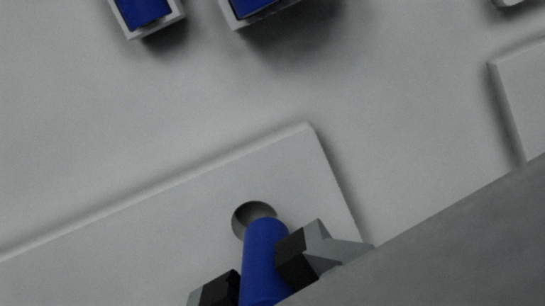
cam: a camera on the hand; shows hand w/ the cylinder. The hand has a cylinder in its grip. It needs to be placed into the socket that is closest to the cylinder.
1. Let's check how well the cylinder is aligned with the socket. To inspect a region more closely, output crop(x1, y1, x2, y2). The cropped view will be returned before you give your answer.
crop(150, 116, 340, 306)
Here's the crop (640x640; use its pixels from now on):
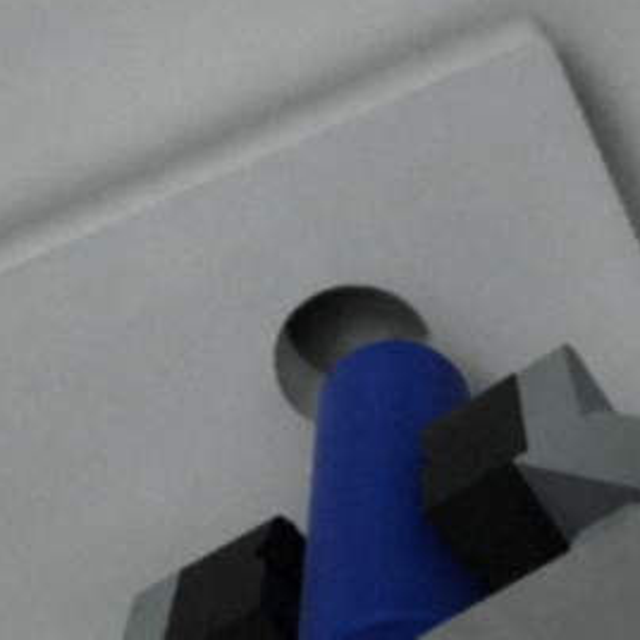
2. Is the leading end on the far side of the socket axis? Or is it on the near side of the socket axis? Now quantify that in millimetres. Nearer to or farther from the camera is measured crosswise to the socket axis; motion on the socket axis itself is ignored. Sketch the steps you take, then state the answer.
Leading end at (394, 409), socket at (355, 361)
Gap along the axis ≈ 6.3 mm
Pushed straight in, it lands at (394, 383)
Its miss has a component of 21.3 px to the far side
Scale that way ≈ 8.75 px/mm
Offset = 21.3 / 8.75 = 2.4 mm
So: 2.4 mm to the far side
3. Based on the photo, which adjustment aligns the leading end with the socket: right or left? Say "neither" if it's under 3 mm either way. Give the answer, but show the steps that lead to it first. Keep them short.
Leading end at (394, 409), socket at (355, 361)
Gap along the axis ≈ 6.3 mm
Pushed straight in, it lands at (394, 383)
Its miss has a component of 39.7 px right
Scale that way ≈ 9.49 px/mm
Offset = 39.7 / 9.49 = 4.2 mm
So: left
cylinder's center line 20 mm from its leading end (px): (396, 508)
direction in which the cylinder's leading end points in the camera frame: [-0.02, -0.27, 0.96]
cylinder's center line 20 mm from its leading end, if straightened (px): (395, 507)
